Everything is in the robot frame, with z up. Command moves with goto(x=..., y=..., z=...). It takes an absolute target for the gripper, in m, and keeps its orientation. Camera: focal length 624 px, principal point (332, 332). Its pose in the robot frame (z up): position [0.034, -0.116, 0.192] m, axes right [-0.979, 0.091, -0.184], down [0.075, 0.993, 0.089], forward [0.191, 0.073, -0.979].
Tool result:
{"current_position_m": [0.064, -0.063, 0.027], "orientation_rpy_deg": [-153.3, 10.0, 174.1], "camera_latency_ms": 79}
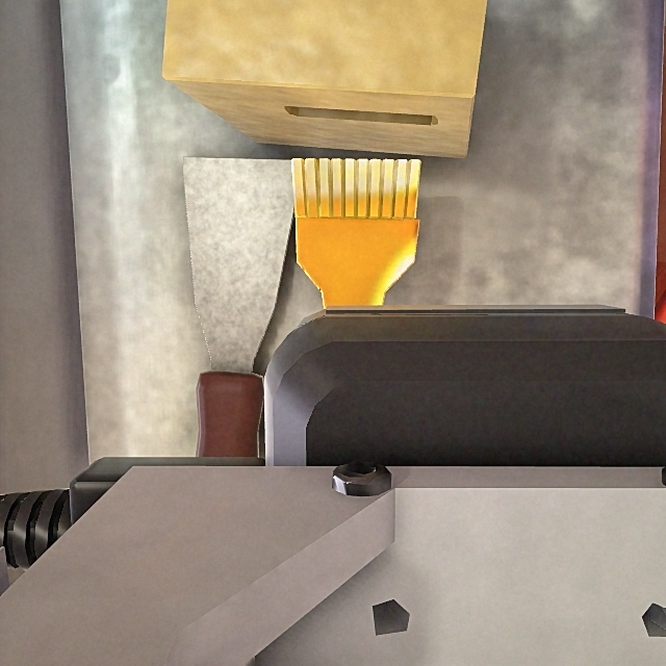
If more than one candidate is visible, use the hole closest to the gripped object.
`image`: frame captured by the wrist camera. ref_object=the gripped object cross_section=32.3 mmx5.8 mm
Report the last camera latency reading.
79 ms
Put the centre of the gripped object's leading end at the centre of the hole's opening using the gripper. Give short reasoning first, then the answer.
Now at [0.064, -0.063, 0.027]
Move by [-0.003, -0.008, 0.009]
x: 0.064 - 0.003 = 0.061
y: -0.063 - 0.008 = -0.071
z: 0.027 + 0.009 = 0.036
=> goto(x=0.061, y=-0.071, z=0.036)
